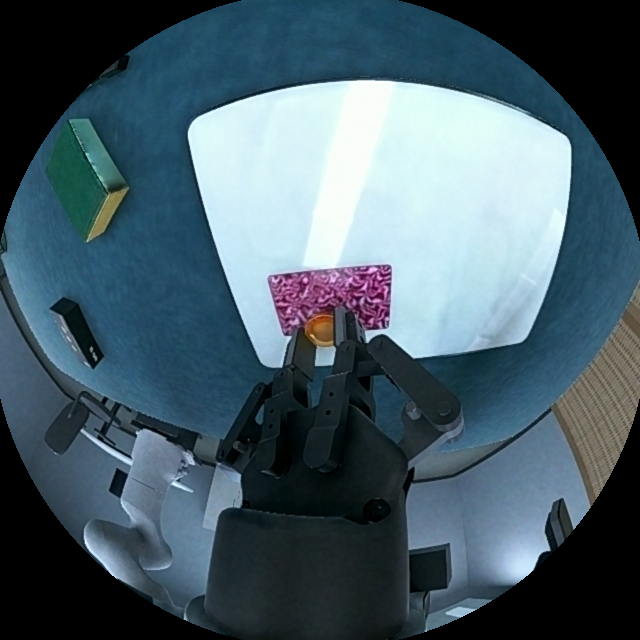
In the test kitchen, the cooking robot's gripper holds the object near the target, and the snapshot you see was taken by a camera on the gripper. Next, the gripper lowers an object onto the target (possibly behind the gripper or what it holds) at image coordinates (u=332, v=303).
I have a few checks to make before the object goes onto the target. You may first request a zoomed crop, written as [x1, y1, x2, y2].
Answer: [240, 130, 500, 390]
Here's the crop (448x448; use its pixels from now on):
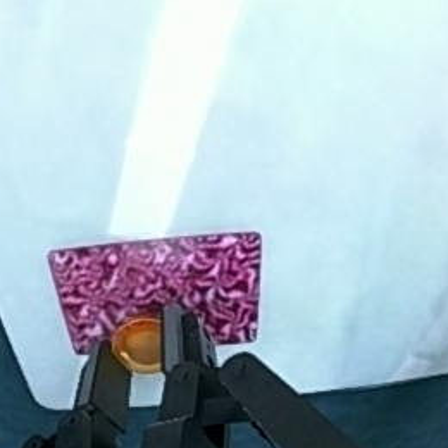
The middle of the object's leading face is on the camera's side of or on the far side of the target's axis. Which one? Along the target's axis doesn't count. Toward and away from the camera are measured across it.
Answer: far side
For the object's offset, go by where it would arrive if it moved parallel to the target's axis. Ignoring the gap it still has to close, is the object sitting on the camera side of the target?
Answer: No
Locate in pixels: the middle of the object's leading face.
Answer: (147, 341)
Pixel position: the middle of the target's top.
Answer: (159, 299)
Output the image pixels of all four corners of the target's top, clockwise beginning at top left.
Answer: (44, 251), (262, 231), (256, 342), (75, 356)
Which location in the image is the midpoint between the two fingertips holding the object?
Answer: (145, 349)
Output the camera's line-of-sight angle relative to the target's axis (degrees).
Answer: 33
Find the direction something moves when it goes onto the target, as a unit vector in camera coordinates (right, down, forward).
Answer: [0.04, -0.61, 0.79]
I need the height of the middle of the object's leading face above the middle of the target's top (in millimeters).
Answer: 11.3
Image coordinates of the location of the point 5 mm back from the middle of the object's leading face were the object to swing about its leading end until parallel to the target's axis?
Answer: (147, 349)
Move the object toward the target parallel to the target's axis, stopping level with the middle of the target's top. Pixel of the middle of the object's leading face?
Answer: (148, 325)
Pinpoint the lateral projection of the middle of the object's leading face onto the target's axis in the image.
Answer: (159, 315)
